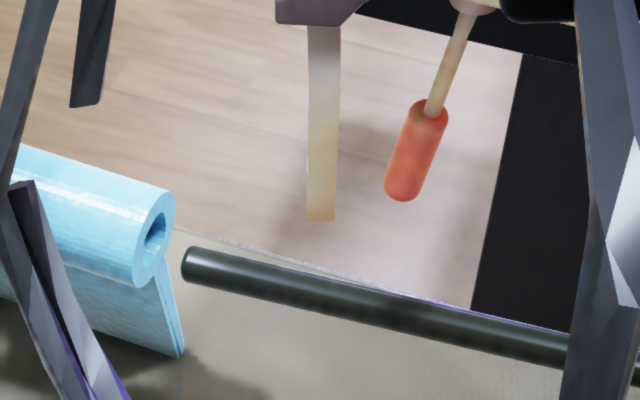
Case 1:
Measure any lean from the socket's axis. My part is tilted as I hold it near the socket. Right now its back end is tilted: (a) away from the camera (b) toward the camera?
a
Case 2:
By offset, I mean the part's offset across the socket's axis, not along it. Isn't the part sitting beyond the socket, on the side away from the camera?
Yes
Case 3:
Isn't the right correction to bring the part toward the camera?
Yes
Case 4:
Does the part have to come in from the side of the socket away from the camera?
Yes
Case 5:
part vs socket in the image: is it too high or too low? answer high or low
low
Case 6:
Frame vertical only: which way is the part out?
Toward the bottom
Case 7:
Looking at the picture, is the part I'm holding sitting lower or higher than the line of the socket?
lower
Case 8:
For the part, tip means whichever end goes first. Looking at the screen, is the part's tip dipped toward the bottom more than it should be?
Yes
